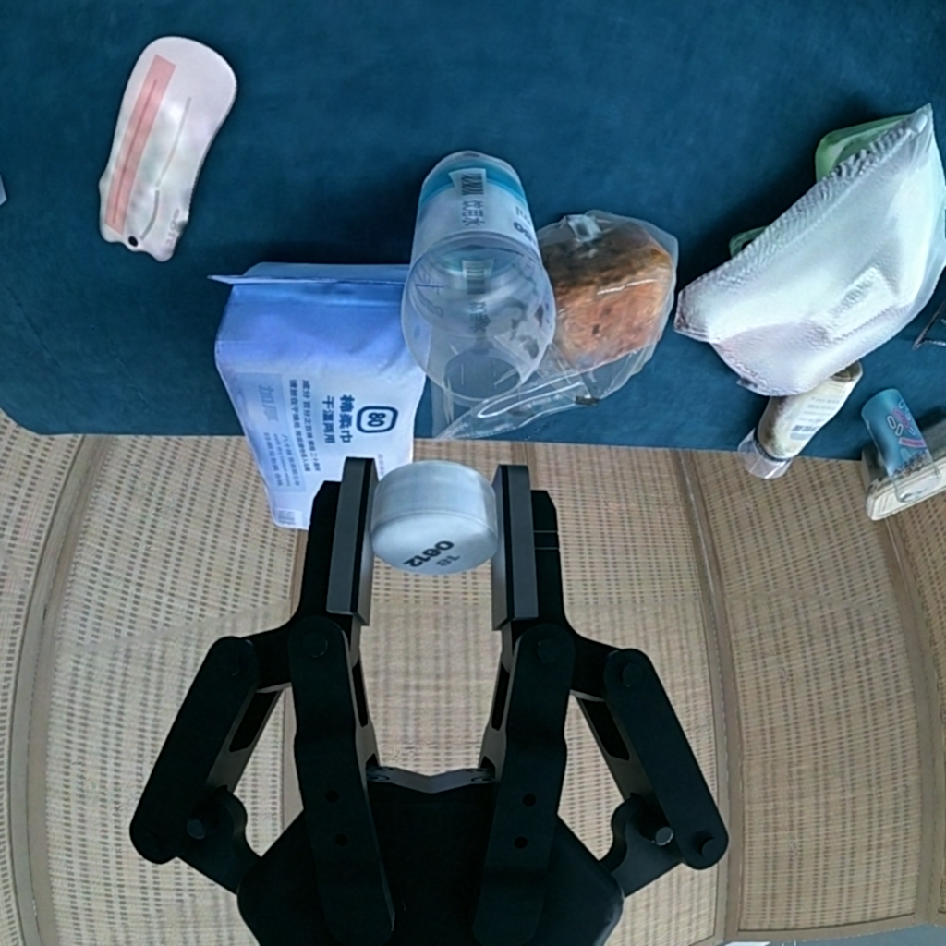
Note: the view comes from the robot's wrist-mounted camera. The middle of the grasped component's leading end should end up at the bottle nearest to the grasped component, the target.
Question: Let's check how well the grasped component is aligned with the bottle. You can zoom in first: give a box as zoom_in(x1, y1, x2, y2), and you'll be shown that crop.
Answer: zoom_in(240, 230, 600, 590)
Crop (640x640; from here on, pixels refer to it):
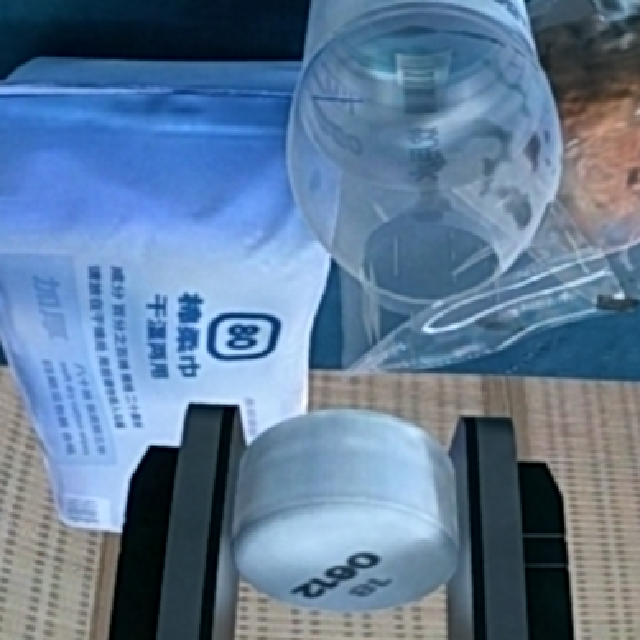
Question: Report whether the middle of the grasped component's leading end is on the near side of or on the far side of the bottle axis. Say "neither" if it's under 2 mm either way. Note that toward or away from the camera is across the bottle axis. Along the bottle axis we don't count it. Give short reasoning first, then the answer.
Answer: Leading end at (346, 470), bottle at (433, 326)
Gap along the axis ≈ 33.5 mm
Pushed straight on, it lands at (350, 290)
Its miss has a component of 37.5 px to the near side
Scale that way ≈ 3.68 px/mm
Offset = 37.5 / 3.68 = 10.2 mm
=> near side
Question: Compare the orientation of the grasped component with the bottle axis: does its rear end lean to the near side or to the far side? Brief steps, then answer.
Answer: If it were straight, the grasped component would be seen about 62° from end-on
It's seen about 56° from end-on
Its rear end leans 62 - 56 = 6° to the near side, so its leading end points to the far side
=> near side
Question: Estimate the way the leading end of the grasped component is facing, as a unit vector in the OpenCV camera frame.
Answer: [-0.03, -0.80, 0.60]
